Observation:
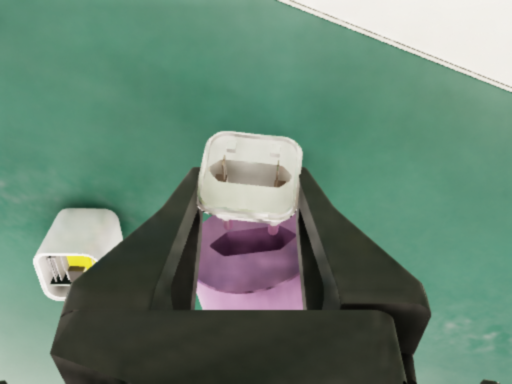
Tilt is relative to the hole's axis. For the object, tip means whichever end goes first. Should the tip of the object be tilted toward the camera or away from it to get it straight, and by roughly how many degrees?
Toward the camera, 24°
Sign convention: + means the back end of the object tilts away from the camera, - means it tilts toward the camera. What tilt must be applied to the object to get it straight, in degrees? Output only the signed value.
+24
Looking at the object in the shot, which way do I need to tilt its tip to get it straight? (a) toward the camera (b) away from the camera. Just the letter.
a
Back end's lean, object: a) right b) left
a
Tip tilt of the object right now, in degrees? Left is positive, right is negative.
+6°
